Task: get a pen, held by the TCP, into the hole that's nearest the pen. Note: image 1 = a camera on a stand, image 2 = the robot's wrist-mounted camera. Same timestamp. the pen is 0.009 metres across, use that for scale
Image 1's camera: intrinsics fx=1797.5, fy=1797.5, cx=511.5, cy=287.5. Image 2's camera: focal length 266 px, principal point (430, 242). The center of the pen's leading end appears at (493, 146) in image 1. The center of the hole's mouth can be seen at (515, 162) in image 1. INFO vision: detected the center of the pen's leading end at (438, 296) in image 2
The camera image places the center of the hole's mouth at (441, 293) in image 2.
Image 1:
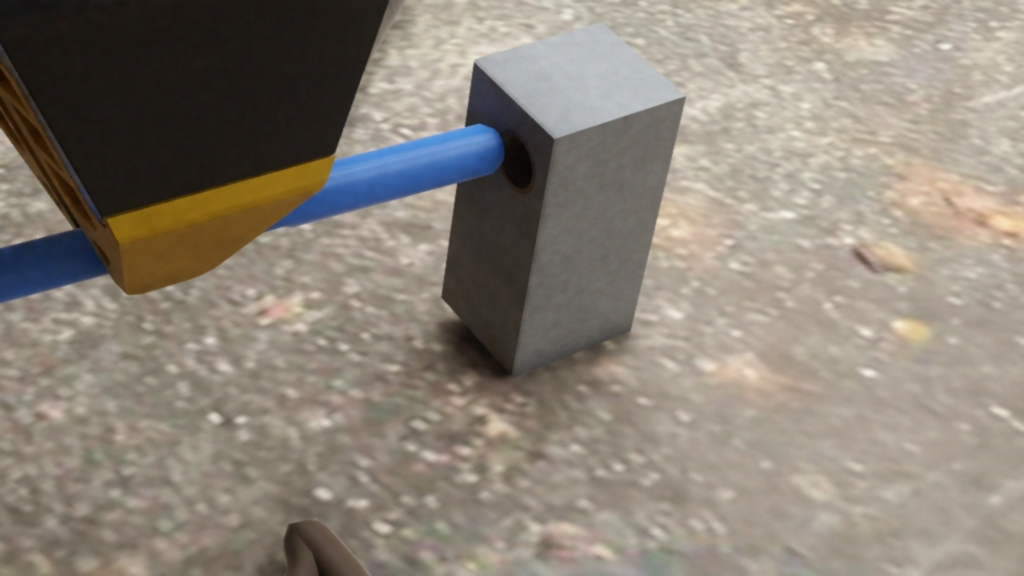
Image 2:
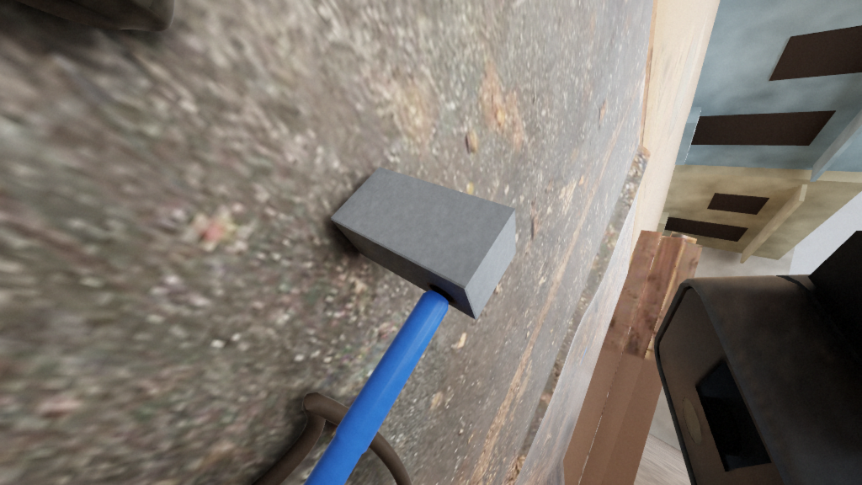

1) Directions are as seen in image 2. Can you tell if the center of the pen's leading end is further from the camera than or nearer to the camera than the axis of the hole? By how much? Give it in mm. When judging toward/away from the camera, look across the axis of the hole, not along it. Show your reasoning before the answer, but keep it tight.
Image 2: leading end at (438, 296), hole at (441, 293)
Image 1: leading end at (493, 146), hole at (515, 162)
Let g be the gap along the axis, d the offset away from image 2's camera, and s the offset to the right in image 2
s ≈ -0.4 mm
In image 2 it looks 1.4 mm out along the axis: 0.98 g + 0.22 d = 1.4
In image 1 it looks -3.8 mm across the axis (down is positive): 0.93 d - 0.36 s = -3.8
Solving: g = 2.4 mm, d = -4.2 mm
=> 4.2 mm nearer
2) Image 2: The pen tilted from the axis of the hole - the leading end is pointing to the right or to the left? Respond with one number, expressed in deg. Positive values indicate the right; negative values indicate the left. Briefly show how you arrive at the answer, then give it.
Leading end at (438, 296)
30 mm back along its center line: (380, 391)
If it were straight, that would be at (377, 388)
The difference has a component of 4.4 px to the right
At about 3.79 px/mm, that's 4.4 / 3.79 = 1.2 mm
Its rear end leans asin(1.2 / 30) = 2° that way, so its leading end points to the left
=> -2
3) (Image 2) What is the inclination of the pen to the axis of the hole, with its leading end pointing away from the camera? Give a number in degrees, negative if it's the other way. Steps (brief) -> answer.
Leading end at (438, 296)
30 mm back along its center line: (380, 391)
If it were straight, that would be at (377, 388)
The difference has a component of 0.7 px nearer to the camera
At about 0.67 px/mm, that's 0.7 / 0.67 = 1.0 mm
Its rear end leans asin(1.0 / 30) = 2° that way, so its leading end points further from the camera
=> 2
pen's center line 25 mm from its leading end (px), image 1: (372, 178)
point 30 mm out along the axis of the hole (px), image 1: (371, 209)
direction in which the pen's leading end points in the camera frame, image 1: [0.82, -0.26, 0.52]
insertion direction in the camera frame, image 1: [0.81, -0.30, 0.49]
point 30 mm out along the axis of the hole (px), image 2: (385, 379)
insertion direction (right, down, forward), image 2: [0.56, -0.75, 0.35]
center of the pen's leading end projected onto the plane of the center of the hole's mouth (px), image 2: (442, 290)
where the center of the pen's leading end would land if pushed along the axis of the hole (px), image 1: (504, 143)
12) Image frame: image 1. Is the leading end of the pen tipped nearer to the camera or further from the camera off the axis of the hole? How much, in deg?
1 deg further
